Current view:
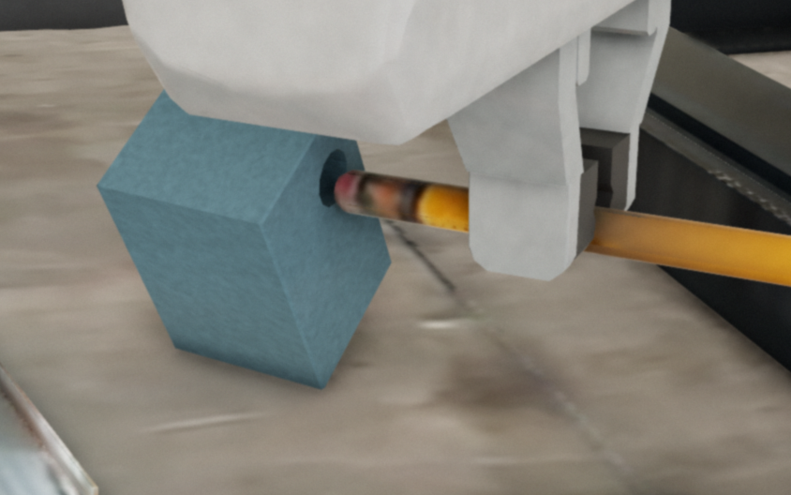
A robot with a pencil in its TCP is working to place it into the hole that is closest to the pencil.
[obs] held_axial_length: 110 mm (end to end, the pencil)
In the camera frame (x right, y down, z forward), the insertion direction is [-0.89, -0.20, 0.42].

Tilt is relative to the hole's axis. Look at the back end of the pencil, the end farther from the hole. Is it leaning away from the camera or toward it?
Toward it

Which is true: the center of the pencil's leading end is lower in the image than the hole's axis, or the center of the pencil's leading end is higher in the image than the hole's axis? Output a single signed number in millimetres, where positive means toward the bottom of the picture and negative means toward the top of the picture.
1.8

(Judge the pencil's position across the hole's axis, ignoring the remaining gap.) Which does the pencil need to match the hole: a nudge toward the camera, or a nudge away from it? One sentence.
It needs a nudge toward the camera.

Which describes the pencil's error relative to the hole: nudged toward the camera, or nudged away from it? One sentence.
It's nudged away from the camera.

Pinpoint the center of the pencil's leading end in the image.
(341, 189)

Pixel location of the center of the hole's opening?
(333, 178)

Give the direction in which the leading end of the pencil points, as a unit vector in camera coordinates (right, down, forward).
[-0.88, -0.14, 0.45]

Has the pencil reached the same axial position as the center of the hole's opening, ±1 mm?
Yes

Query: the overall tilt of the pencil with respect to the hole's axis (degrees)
4
